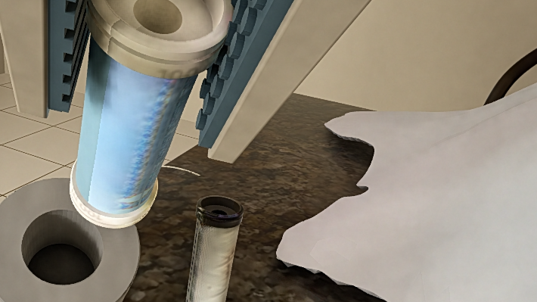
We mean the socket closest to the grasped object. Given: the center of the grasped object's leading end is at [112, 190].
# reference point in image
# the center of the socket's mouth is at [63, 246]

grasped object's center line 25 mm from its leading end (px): [126, 134]
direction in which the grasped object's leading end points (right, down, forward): [-0.23, 0.40, 0.88]
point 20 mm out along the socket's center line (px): [65, 219]
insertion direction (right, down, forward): [-0.23, 0.40, 0.89]
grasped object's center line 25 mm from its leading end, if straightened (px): [126, 135]
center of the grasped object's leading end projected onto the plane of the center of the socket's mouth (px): [100, 235]
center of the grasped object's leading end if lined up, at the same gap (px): [66, 201]
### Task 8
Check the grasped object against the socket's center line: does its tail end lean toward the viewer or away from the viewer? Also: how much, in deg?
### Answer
0°
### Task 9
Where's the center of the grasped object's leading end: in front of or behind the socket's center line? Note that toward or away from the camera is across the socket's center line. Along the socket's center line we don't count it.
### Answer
behind
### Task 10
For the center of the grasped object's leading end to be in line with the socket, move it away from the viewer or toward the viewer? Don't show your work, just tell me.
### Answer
toward
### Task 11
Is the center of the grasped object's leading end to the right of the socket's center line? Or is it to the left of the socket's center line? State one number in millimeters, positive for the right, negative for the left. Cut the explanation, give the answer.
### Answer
+10.2
